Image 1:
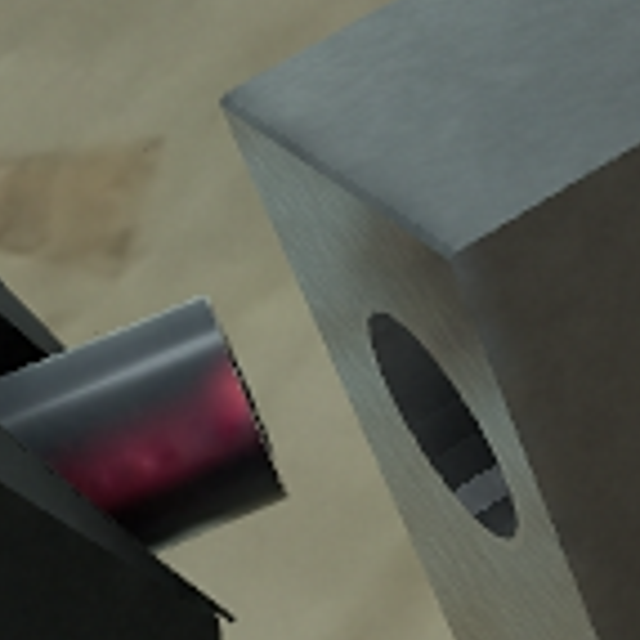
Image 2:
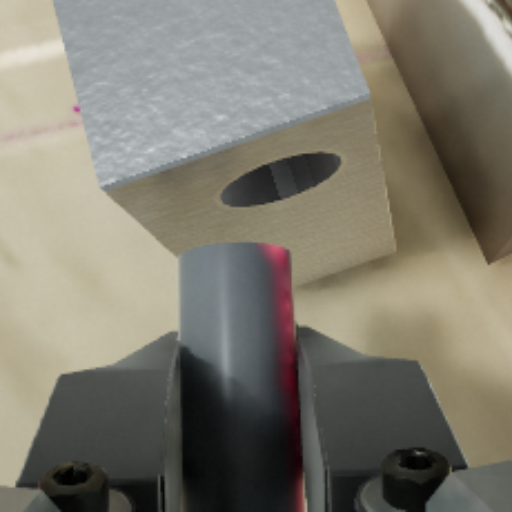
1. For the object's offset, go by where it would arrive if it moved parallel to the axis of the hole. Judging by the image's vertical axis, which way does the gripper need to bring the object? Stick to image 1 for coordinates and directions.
Down

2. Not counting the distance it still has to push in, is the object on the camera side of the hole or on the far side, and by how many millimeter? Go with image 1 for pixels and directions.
On the far side, 5.2 mm.

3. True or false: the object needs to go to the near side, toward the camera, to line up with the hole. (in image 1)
True

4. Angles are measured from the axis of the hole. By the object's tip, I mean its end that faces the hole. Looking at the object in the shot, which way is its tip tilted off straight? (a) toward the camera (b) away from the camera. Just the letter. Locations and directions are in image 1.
a

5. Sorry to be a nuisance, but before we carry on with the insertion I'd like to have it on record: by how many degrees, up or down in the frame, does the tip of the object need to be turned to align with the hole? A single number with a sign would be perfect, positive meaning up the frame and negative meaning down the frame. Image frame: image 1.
+9°

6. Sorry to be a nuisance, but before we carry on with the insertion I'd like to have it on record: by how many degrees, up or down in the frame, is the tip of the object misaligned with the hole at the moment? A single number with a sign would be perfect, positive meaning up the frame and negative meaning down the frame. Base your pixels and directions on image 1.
-9°

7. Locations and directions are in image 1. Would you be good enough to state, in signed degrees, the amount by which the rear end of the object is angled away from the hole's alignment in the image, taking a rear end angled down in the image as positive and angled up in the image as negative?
-9°
